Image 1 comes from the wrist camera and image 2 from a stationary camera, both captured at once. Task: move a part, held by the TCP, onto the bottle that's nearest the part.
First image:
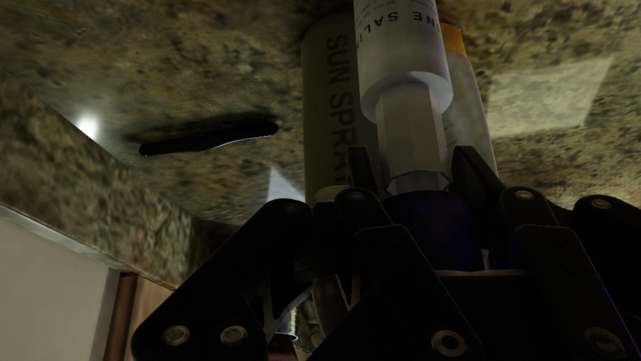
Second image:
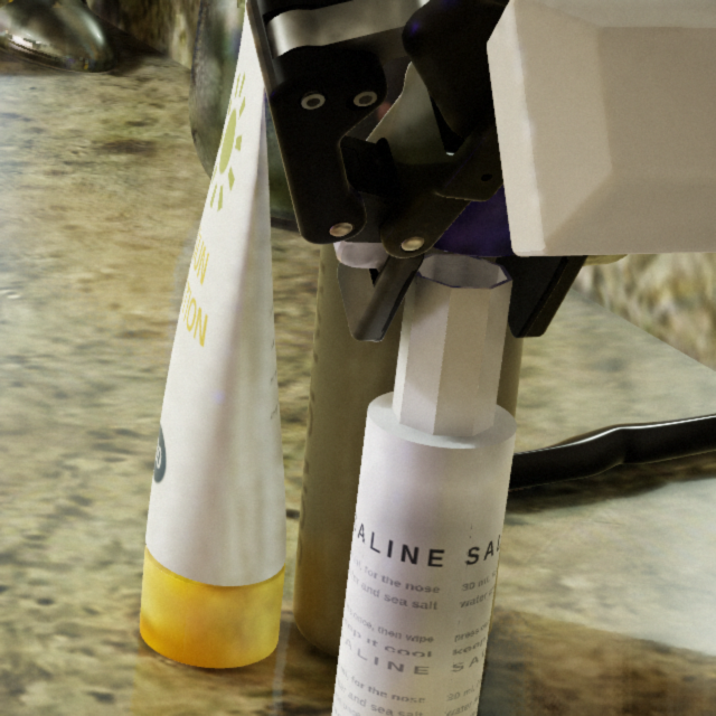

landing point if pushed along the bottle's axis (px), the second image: (458, 267)
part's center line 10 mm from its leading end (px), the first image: (423, 243)
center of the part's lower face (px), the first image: (419, 215)
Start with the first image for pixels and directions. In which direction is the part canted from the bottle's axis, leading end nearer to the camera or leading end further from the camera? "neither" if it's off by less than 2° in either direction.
further
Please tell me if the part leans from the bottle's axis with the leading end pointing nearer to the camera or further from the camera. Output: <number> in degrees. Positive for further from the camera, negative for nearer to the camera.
4.5
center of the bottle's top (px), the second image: (461, 270)
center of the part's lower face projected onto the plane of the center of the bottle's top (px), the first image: (415, 189)
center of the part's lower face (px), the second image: (463, 225)
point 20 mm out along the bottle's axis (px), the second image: (471, 187)
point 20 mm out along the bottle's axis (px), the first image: (424, 241)
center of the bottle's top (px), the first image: (417, 186)
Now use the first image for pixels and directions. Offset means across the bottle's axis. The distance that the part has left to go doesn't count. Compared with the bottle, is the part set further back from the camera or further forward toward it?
Further back
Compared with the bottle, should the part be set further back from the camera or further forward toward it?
Further forward
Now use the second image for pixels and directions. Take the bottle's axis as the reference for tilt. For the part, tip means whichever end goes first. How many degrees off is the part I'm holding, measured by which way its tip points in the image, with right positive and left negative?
-2.7°
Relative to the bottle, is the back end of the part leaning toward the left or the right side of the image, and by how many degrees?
Toward the right side, 2.7 degrees
